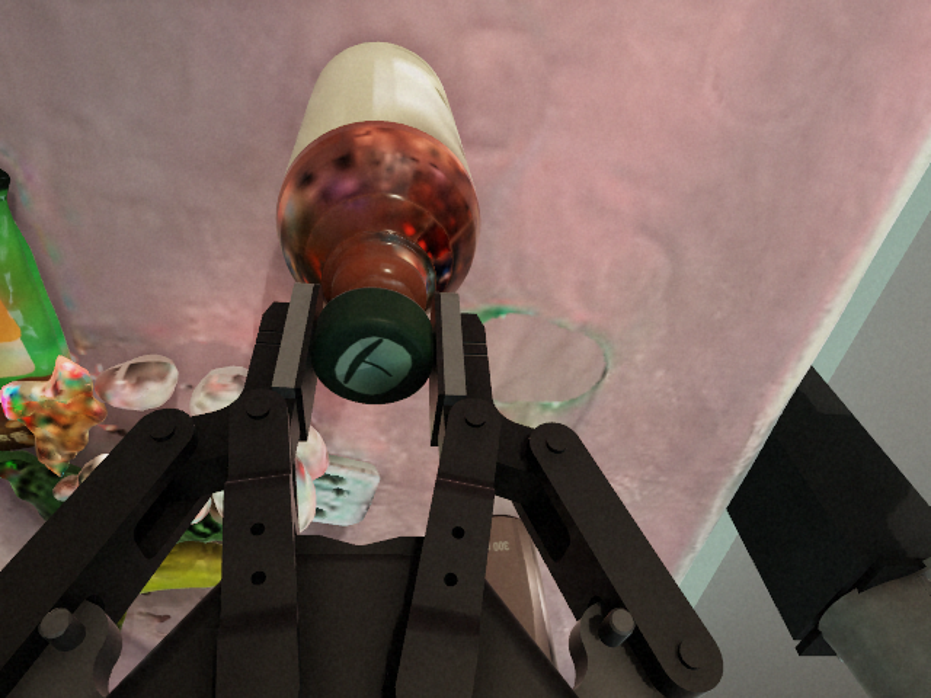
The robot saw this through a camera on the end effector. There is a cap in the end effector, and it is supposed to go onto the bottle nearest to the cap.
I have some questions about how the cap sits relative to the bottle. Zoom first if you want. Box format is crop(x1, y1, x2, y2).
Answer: crop(330, 240, 510, 420)
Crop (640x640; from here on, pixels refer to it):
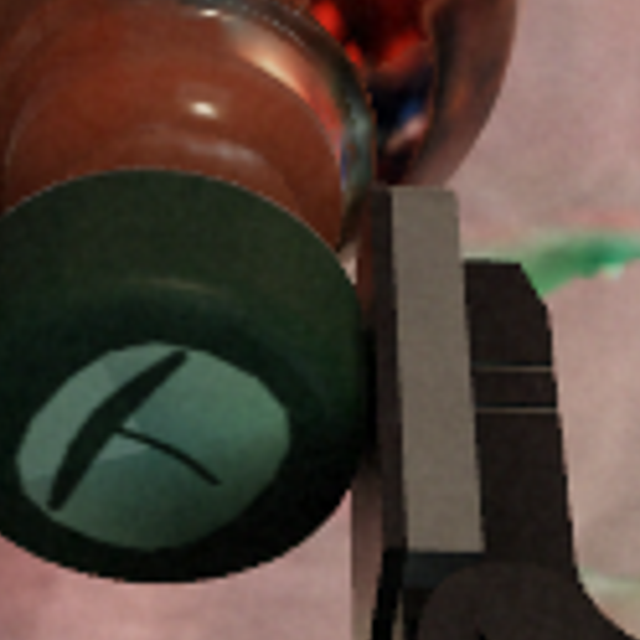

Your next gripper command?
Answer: Swing the cap's tail end 2.3° closer to the camera, pivoting on its leading end. Move the cap 5.1 mm closer to the camera. Then slide it straight on.

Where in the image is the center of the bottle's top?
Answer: (172, 251)

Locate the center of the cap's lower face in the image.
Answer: (163, 319)

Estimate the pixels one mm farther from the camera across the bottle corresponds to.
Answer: 11.0

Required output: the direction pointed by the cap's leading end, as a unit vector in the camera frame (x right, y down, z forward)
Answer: [-0.07, -0.63, 0.77]

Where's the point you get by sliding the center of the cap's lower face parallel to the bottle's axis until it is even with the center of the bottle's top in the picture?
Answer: (163, 305)

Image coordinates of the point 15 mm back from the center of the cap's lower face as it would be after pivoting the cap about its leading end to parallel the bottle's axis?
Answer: (157, 441)
